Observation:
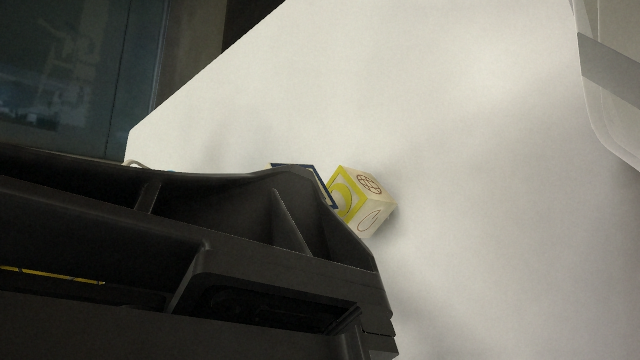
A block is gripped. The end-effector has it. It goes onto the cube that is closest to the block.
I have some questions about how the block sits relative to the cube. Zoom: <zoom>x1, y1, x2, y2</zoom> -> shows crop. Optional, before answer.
<zoom>250, 130, 390, 270</zoom>
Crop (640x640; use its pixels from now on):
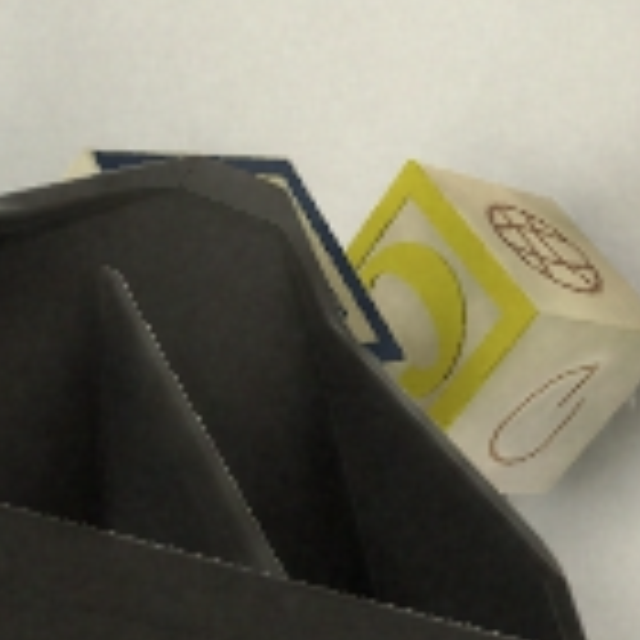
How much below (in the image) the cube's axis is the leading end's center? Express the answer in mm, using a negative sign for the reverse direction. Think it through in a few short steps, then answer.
Leading end at (276, 331), cube at (402, 320)
Gap along the axis ≈ 18.9 mm
Pushed straight on, it lands at (391, 348)
Its miss has a component of 29.4 px down in the image
Scale that way ≈ 8.12 px/mm
Offset = 29.4 / 8.12 = 3.6 mm
Final answer: 3.6
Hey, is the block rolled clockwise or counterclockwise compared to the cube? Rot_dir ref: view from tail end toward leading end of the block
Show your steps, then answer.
Across its leading end, its midline runs from (222, 232) to (335, 439)
Matched to the cube, that would run from (210, 249) to (350, 422)
So it's rolled about 12° clockwise
Final answer: Clockwise
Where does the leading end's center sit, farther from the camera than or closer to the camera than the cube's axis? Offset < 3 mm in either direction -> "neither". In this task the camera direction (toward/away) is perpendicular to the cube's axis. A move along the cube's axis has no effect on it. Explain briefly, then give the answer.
Leading end at (276, 331), cube at (402, 320)
Gap along the axis ≈ 18.9 mm
Pushed straight on, it lands at (391, 348)
Its miss has a component of 6.8 px farther from the camera
Scale that way ≈ 5.82 px/mm
Offset = 6.8 / 5.82 = 1.2 mm
Final answer: neither
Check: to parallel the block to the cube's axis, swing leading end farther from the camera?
No
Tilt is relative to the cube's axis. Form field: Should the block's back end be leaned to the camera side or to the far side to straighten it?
The back end should be leaned 5° to the far side.
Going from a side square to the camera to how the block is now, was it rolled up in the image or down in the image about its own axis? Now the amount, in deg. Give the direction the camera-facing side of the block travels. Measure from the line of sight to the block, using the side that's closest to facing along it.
Up, 32°
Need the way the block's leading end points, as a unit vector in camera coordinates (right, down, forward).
[0.68, -0.01, 0.73]
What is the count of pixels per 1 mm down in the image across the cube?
8.1
